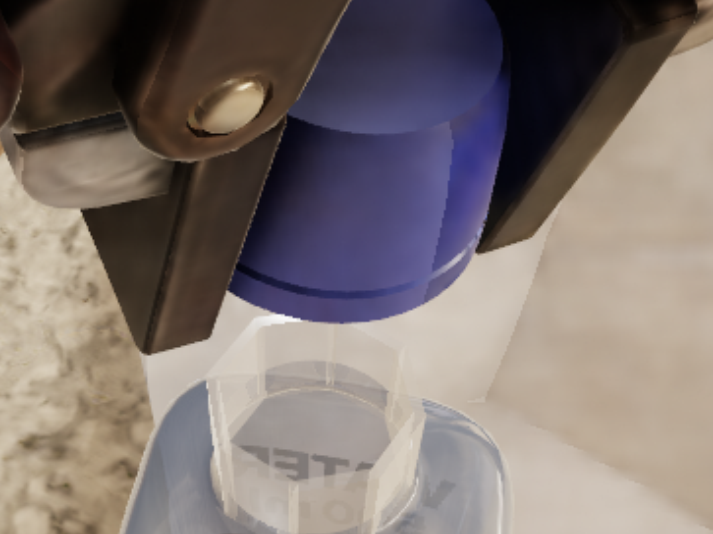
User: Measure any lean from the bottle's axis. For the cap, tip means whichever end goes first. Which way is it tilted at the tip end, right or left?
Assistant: left
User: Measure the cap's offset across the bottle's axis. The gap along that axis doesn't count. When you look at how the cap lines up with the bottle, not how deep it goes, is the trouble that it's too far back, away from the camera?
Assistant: Yes
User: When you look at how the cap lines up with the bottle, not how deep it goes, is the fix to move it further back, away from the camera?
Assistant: No
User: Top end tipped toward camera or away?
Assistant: away
